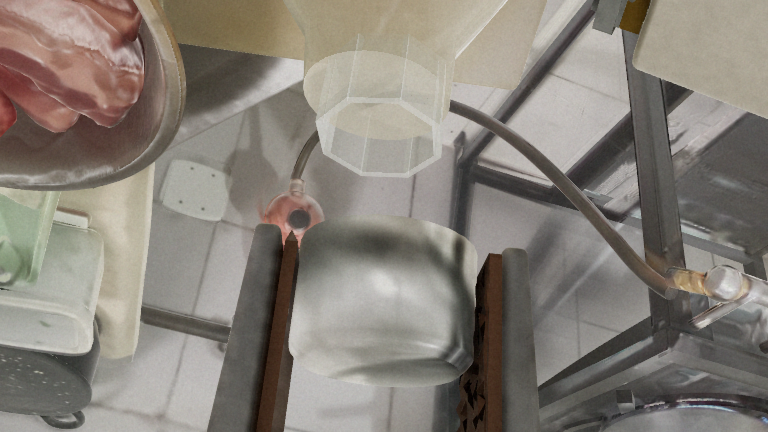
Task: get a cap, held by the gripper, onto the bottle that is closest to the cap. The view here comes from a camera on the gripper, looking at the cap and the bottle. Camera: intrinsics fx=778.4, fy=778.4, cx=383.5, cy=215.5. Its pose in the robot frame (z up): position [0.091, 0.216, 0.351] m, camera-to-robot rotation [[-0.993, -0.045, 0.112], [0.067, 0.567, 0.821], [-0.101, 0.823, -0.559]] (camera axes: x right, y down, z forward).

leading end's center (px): (388, 252)
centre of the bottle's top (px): (379, 140)
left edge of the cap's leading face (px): (300, 243)
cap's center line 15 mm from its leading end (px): (381, 337)
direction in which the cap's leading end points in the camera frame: [0.09, -0.90, 0.42]
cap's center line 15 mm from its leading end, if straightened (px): (379, 332)
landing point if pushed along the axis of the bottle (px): (401, 142)
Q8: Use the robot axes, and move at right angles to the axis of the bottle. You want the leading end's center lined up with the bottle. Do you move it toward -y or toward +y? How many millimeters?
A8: 0.4 mm -y
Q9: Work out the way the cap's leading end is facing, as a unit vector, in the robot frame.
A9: [0.00, -0.16, -0.99]
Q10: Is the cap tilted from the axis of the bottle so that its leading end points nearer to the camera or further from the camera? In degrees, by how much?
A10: 9 deg nearer
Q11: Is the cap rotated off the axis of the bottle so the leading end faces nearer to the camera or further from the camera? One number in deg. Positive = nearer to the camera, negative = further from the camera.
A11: 9
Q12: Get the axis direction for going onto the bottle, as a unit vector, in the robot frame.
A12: [0.00, 0.00, -1.00]
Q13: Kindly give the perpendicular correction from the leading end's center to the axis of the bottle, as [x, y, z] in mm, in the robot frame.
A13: [4.0, -0.4, 0.0]
